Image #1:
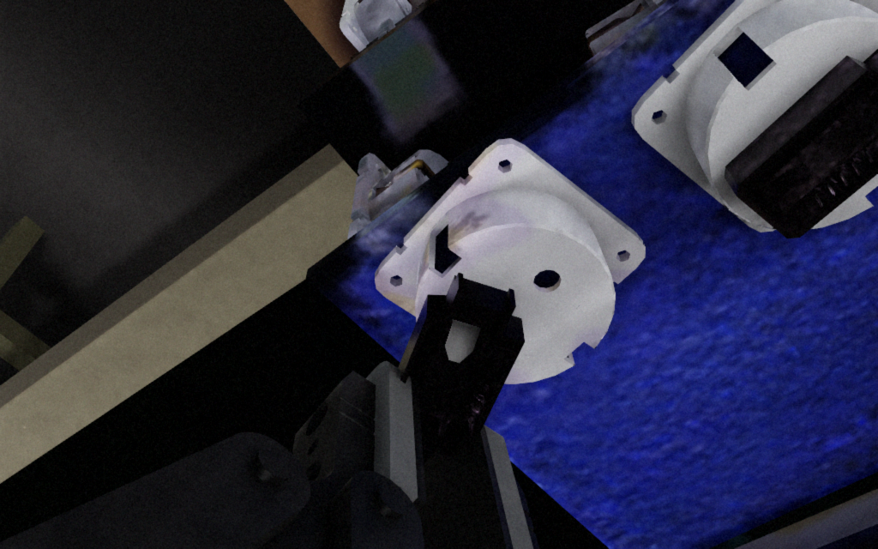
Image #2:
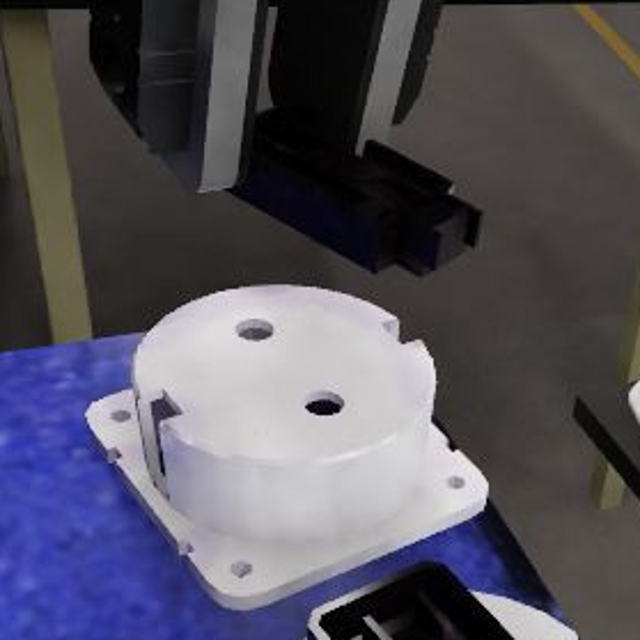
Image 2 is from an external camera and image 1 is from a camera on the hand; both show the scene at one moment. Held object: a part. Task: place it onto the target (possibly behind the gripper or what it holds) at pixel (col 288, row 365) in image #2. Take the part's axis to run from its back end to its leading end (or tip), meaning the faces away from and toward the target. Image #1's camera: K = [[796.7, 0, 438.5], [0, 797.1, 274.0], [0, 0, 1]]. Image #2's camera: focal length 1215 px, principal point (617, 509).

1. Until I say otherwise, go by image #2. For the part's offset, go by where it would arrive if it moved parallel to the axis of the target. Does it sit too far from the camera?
Yes.
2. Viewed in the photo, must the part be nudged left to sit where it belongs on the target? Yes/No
Yes
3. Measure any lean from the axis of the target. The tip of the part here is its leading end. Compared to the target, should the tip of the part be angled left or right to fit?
Right.
